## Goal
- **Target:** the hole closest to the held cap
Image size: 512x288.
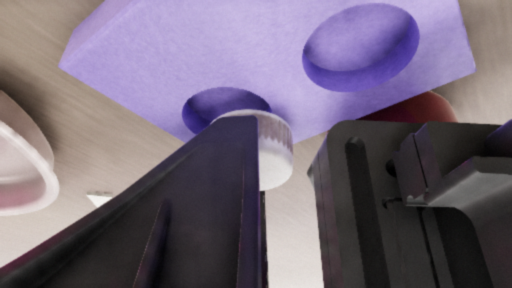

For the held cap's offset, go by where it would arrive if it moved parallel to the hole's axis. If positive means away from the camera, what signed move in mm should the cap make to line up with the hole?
-7.0 mm
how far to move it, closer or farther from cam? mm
closer, 7.0 mm
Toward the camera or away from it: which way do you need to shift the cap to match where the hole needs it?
Toward
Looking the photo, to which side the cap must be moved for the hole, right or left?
Left
